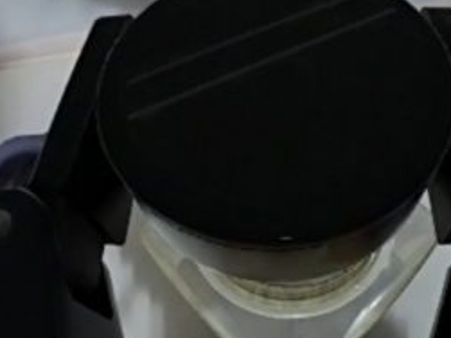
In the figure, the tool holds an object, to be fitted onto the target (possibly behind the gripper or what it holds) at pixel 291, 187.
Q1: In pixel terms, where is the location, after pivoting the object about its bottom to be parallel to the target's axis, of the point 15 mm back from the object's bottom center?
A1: (275, 83)
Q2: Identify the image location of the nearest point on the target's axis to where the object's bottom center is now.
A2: (291, 134)
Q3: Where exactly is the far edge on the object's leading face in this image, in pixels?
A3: (276, 32)
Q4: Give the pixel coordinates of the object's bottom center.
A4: (278, 134)
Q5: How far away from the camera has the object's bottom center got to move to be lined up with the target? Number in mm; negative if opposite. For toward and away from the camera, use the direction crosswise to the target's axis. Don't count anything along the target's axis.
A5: -0.1
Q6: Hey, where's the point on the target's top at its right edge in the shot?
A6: (396, 182)
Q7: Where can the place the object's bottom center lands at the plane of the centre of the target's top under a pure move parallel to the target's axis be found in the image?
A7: (281, 187)
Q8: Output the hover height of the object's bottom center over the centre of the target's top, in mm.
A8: 23.6 mm
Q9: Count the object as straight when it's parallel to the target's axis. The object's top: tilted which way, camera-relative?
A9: Away from the camera.
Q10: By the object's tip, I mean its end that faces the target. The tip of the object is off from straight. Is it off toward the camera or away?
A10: toward
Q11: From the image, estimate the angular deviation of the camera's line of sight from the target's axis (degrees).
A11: 24°
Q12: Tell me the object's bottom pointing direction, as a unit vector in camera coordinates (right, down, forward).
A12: [0.10, 0.64, 0.76]
